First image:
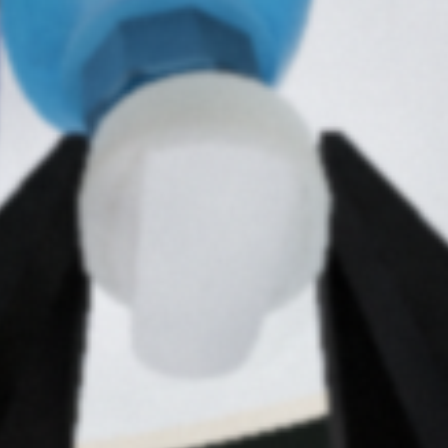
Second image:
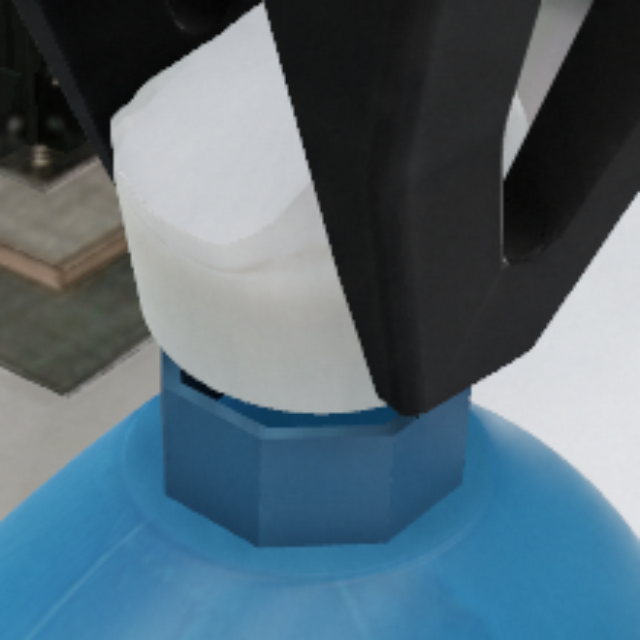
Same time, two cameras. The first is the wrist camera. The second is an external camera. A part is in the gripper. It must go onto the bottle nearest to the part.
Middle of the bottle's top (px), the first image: (179, 129)
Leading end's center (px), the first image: (203, 173)
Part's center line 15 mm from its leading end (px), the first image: (204, 242)
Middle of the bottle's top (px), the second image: (312, 347)
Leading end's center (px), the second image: (329, 267)
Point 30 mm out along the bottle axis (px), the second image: (326, 7)
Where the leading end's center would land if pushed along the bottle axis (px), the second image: (327, 317)
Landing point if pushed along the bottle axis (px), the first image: (198, 147)
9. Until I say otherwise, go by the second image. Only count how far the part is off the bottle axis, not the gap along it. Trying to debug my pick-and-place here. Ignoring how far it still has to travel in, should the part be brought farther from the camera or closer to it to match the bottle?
Closer
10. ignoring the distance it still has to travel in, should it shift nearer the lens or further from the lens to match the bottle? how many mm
nearer the lens, 5 mm
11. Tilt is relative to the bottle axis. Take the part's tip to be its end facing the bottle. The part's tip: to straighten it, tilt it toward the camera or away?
Toward, by 15°.
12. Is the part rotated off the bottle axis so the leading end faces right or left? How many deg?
5° right
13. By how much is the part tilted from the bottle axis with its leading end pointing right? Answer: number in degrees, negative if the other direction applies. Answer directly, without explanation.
5
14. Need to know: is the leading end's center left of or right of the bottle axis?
Right
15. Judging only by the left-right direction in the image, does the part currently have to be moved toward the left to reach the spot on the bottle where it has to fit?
Yes
